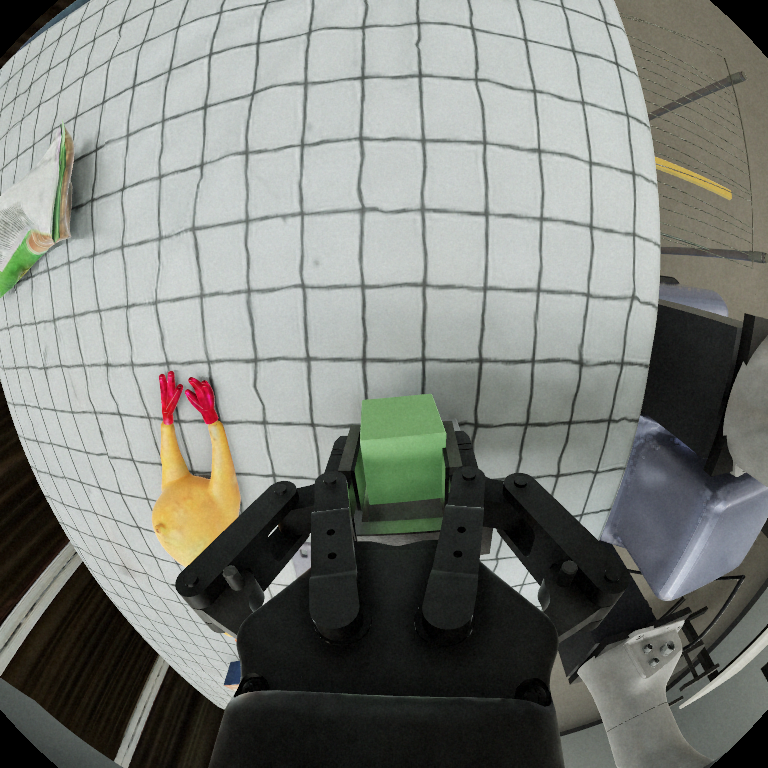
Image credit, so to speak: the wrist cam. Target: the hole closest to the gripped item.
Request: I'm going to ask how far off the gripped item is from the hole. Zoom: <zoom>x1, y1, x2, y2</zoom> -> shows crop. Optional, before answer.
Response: <zoom>300, 390, 460, 550</zoom>
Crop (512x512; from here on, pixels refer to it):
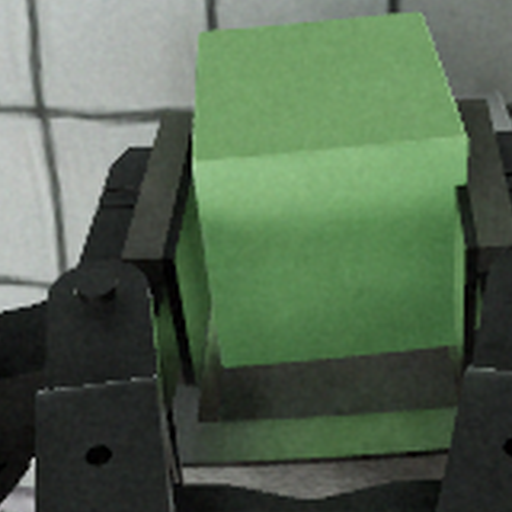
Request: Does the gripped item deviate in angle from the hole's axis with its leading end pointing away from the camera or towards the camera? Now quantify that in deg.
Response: Away, 4°
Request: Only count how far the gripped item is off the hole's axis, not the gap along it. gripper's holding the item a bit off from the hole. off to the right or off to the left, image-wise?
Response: to the right
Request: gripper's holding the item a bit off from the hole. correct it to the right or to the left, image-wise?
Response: to the left
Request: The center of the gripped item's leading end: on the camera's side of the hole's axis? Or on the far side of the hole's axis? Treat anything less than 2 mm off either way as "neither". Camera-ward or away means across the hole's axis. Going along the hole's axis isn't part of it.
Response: Far side
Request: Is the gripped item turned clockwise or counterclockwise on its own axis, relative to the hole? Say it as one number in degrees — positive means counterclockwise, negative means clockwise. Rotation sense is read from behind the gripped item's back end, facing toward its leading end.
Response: 3
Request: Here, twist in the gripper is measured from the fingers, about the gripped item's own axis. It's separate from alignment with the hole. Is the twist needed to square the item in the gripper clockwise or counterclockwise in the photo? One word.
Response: clockwise
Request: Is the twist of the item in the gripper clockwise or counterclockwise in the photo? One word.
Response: counterclockwise
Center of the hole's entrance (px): (331,328)
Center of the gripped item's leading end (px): (332,277)
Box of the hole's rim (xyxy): [196, 247, 471, 422]
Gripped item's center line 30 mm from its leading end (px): (321,113)
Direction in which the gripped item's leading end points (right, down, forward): [0.08, 0.91, 0.41]
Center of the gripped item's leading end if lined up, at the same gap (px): (328,294)
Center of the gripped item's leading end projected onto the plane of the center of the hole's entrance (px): (335,311)
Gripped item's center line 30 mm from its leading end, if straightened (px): (319,105)
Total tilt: 5°
